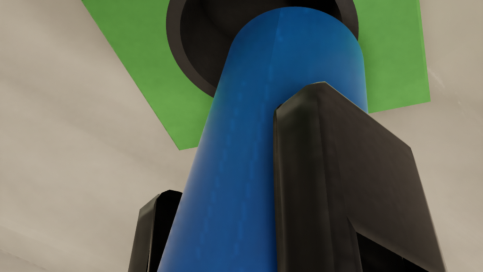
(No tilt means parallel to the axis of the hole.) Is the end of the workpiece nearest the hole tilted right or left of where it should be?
right
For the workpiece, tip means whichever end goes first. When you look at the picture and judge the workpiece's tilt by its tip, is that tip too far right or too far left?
The tip is too far right.
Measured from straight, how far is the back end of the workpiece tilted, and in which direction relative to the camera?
3°, toward the camera
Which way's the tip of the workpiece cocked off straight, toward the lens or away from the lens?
Away
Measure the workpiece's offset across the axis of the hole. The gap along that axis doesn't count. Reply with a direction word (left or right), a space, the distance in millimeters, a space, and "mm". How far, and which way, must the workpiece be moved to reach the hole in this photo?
left 7.9 mm
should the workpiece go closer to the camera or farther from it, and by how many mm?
closer to the camera, 5.5 mm
